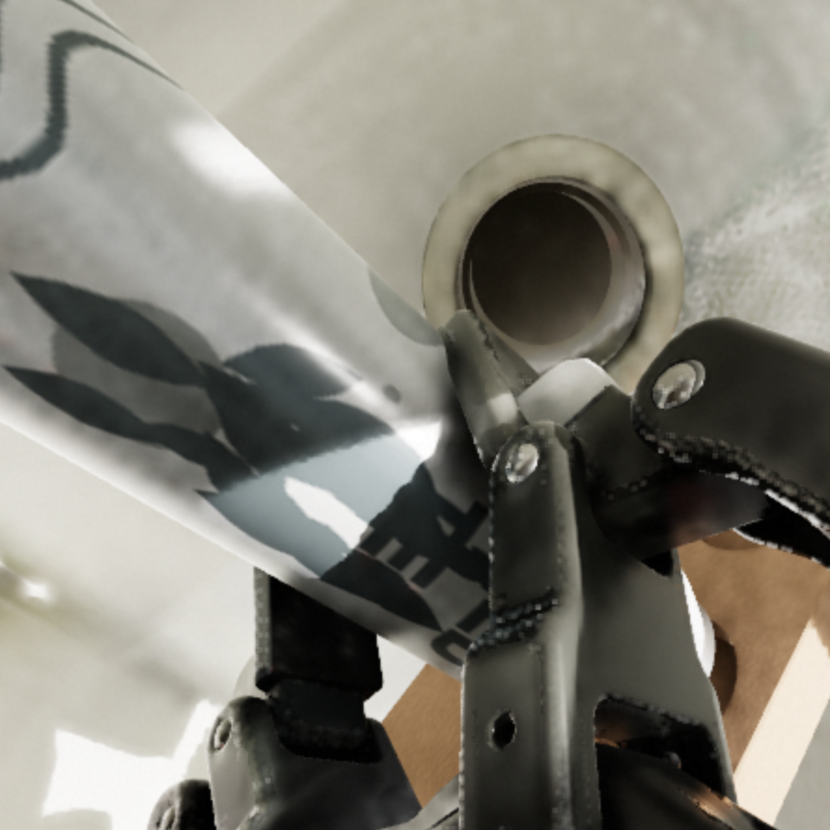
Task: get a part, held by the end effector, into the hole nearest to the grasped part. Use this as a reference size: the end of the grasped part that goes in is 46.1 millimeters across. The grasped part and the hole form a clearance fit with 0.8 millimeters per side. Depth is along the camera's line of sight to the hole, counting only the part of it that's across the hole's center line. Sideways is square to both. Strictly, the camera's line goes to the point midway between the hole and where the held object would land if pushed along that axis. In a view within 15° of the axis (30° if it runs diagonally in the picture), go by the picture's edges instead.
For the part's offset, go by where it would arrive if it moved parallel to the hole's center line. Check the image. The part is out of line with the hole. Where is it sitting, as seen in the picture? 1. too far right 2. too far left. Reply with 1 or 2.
1

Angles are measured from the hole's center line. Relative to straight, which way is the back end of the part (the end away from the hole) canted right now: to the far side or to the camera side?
Camera side

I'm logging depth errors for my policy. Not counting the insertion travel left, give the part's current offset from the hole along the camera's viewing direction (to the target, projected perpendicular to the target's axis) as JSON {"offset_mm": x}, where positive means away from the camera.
{"offset_mm": -4.2}

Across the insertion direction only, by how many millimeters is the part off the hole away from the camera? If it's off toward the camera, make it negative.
-4.2 mm

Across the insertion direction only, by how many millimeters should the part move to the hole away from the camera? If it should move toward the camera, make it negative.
+4.2 mm

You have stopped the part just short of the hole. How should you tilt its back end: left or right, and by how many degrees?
Right, 9°
